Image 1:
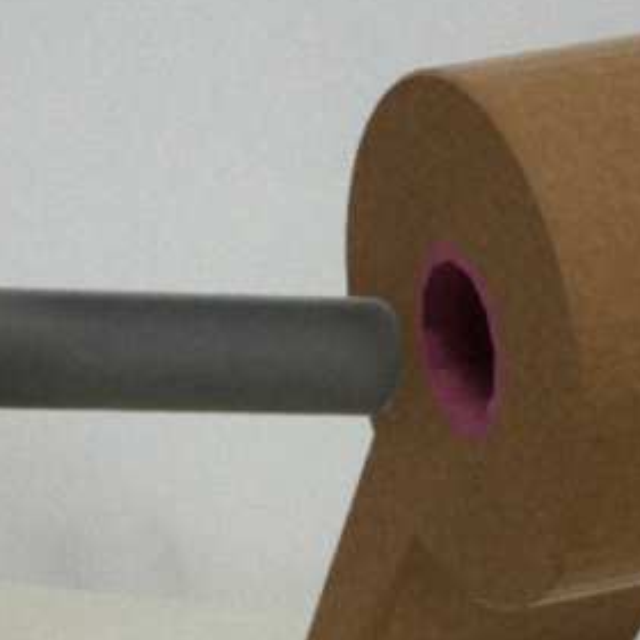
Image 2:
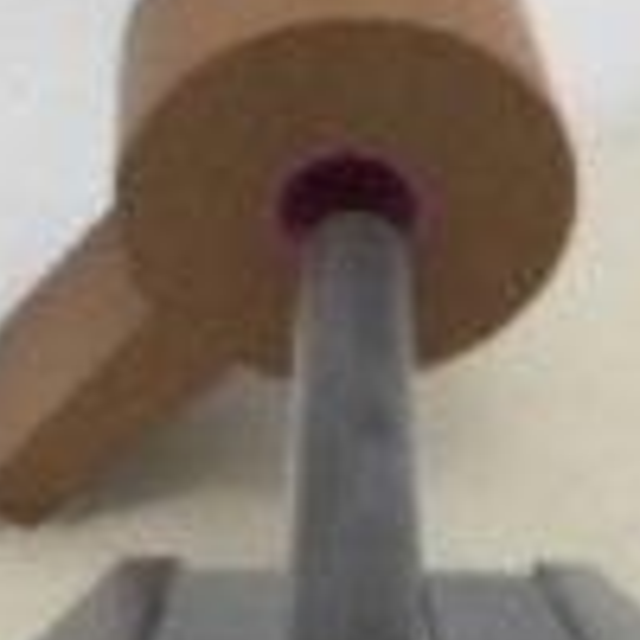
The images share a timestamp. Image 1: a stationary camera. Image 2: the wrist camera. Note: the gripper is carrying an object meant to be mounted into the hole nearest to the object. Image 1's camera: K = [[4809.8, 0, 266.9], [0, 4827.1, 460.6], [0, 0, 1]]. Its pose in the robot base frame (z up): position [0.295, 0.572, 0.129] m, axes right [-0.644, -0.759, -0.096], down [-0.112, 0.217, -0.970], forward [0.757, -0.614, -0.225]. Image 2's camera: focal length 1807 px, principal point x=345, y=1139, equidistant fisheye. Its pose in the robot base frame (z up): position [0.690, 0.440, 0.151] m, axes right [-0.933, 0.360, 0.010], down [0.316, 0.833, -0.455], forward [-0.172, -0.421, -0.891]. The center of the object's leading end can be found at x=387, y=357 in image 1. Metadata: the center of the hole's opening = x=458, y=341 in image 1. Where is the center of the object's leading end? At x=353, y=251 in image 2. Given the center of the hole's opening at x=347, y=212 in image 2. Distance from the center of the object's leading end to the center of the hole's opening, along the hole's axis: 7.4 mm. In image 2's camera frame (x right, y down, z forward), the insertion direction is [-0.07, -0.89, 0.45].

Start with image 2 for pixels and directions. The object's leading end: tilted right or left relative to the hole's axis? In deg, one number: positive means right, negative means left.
3
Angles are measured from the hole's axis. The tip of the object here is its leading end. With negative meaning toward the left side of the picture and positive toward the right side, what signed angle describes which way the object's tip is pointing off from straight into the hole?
+3°
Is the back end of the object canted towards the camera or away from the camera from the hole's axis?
towards
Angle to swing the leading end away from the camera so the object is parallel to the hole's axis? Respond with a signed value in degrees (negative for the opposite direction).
-11
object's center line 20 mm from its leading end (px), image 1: x=184, y=352
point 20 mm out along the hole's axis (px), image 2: x=361, y=317
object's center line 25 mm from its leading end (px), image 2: x=354, y=356
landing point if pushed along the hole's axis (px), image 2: x=348, y=214
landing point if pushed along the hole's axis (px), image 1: x=459, y=344
